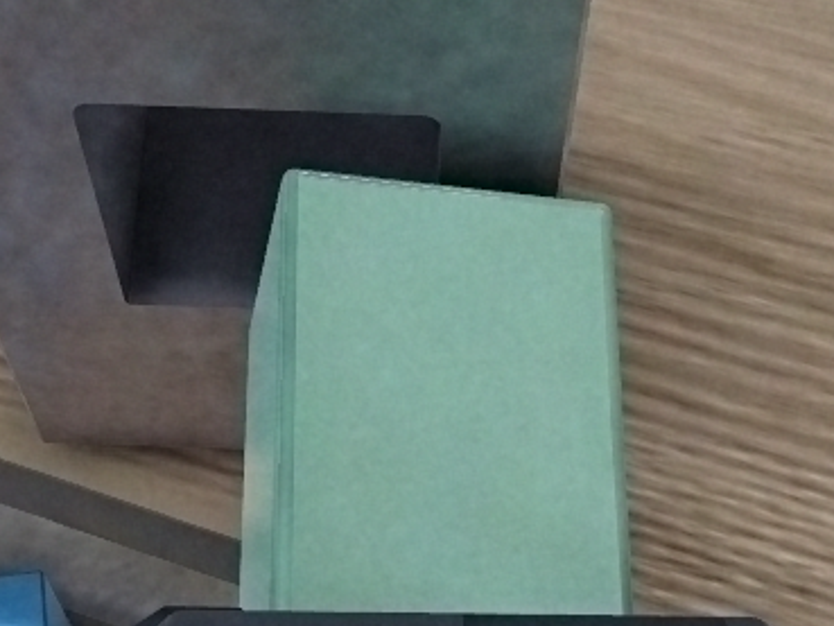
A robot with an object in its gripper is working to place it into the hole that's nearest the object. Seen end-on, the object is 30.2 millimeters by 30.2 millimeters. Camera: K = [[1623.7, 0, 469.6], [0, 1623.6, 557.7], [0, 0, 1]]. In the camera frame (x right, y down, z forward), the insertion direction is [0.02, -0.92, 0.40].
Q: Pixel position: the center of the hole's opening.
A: [269, 218]
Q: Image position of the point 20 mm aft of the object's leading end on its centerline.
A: [421, 453]
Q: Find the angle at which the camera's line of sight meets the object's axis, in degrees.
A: 60°
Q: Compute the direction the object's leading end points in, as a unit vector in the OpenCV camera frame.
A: [-0.02, -0.94, 0.35]
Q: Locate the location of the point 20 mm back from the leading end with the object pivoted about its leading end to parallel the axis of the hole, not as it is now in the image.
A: [414, 448]
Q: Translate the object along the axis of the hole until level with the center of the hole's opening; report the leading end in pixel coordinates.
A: [421, 230]
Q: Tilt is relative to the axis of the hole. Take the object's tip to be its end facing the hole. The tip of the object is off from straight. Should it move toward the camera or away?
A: away
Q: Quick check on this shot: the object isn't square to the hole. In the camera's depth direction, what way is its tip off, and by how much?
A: Toward the camera, 3°
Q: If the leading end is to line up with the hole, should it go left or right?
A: Left
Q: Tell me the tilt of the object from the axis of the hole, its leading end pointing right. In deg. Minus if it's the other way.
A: -2
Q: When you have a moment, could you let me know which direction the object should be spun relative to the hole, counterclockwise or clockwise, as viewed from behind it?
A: Counterclockwise
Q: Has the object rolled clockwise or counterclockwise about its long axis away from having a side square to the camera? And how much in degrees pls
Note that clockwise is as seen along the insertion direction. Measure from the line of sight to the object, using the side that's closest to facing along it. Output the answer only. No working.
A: Clockwise, 12°
